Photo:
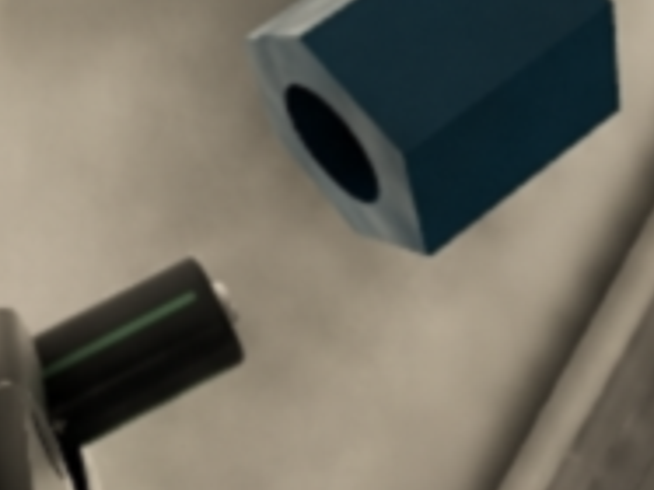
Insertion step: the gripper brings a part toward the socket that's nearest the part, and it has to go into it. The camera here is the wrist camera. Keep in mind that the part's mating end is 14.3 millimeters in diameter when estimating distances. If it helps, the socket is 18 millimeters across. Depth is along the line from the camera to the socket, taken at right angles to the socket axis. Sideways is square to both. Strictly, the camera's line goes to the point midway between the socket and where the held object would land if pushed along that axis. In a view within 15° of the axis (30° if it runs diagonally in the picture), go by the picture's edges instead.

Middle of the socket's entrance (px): (330, 143)
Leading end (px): (229, 300)
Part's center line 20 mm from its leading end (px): (80, 376)
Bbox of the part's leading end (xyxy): [204, 249, 256, 352]
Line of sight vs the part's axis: 87°
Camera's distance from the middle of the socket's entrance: 13.9 cm
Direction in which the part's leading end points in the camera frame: [0.90, -0.44, 0.07]
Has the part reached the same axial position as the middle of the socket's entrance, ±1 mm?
No
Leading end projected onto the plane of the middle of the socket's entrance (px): (369, 196)
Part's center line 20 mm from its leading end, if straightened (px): (93, 401)
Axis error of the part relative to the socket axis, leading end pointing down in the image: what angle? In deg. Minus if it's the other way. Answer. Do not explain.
9
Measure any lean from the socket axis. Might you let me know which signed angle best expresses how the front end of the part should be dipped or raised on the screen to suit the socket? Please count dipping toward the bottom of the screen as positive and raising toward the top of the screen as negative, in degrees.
-9°
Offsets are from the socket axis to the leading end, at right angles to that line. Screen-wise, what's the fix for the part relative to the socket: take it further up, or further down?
Take it further up on the screen.
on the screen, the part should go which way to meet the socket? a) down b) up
b
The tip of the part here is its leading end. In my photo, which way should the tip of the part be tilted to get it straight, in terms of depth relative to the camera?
Away from the camera
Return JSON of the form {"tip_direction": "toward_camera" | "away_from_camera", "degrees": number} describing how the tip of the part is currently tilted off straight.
{"tip_direction": "toward_camera", "degrees": 8}
